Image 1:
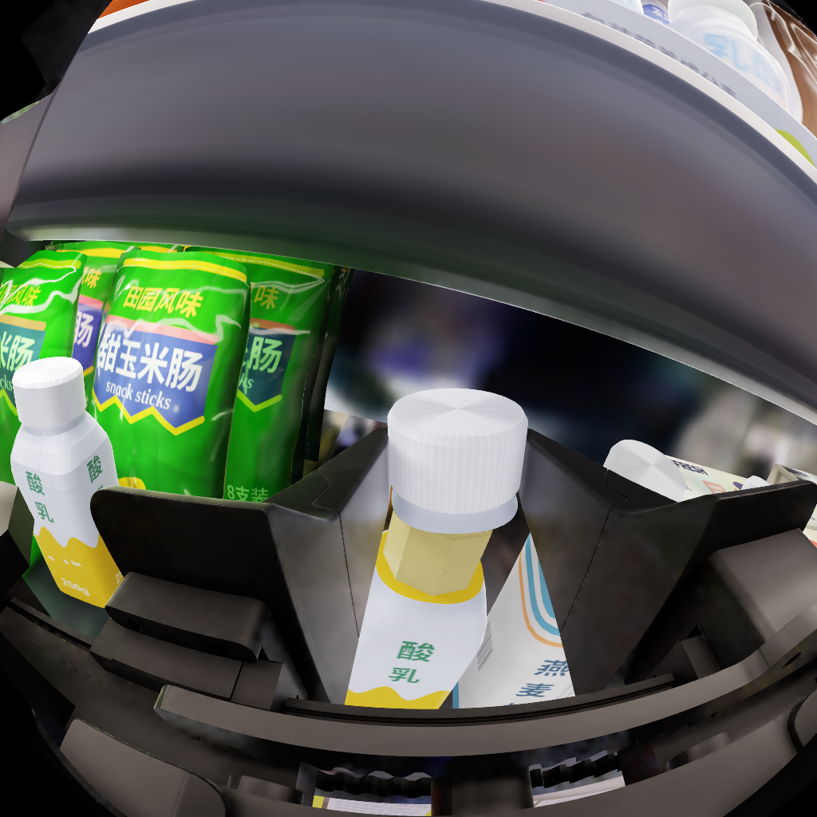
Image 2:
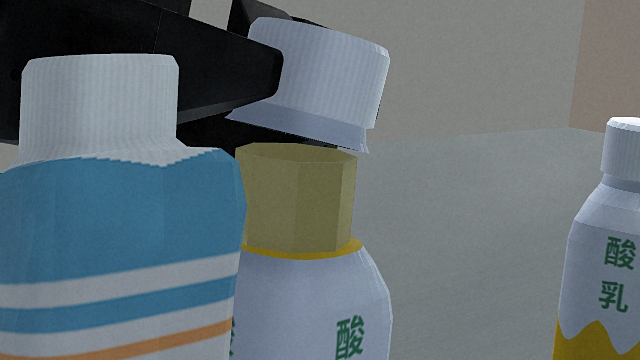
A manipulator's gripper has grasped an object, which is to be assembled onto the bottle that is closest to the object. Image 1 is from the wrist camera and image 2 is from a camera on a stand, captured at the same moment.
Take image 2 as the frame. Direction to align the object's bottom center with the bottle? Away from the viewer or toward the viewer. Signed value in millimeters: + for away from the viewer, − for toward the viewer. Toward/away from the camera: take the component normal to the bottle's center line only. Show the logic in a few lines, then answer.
Image 2: bottom at (297, 135), bottle at (296, 152)
Image 1: bottom at (454, 494), bottle at (449, 506)
Let g be the gap along the axis, d the offset away from image 2's camera, and s the offset to the right in image 2
s ≈ -0.1 mm
In image 2 it looks 4.2 mm out along the axis: 0.99 g + 0.16 d = 4.2
In image 1 it looks 3.7 mm out along the axis: 0.83 g - 0.47 d + 0.3 s = 3.7
Solving: g = 4.3 mm, d = -0.3 mm
=> 0.3
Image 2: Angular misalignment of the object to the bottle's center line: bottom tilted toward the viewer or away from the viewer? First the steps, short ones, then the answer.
If it were straight, the object would be seen about 82° from end-on
It's seen about 91° from end-on
Its rear end leans 91 - 82 = 9° away from the viewer, so its bottom points toward the viewer
=> toward
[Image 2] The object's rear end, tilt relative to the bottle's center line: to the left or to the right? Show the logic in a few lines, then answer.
Bottom at (297, 135)
20 mm back along its center line: (316, 59)
If it were straight, that would be at (304, 57)
The difference has a component of 12.5 px to the right
At about 3.93 px/mm, that's 12.5 / 3.93 = 3.2 mm
Its rear end leans asin(3.2 / 20) = 9° that way, so its bottom points to the left
=> right
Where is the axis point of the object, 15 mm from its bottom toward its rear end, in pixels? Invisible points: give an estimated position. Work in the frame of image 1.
(456, 447)
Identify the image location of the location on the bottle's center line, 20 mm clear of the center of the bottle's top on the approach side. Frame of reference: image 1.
(468, 447)
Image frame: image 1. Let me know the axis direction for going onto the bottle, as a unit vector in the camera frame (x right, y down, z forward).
[-0.21, 0.91, 0.37]
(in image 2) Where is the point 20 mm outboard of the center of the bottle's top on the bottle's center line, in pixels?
(303, 74)
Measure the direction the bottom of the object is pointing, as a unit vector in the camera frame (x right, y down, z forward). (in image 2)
[-0.24, 0.97, 0.03]
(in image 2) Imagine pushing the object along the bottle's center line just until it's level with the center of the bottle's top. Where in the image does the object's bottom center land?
(296, 152)
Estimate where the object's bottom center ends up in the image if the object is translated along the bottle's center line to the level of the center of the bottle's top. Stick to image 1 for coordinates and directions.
(450, 506)
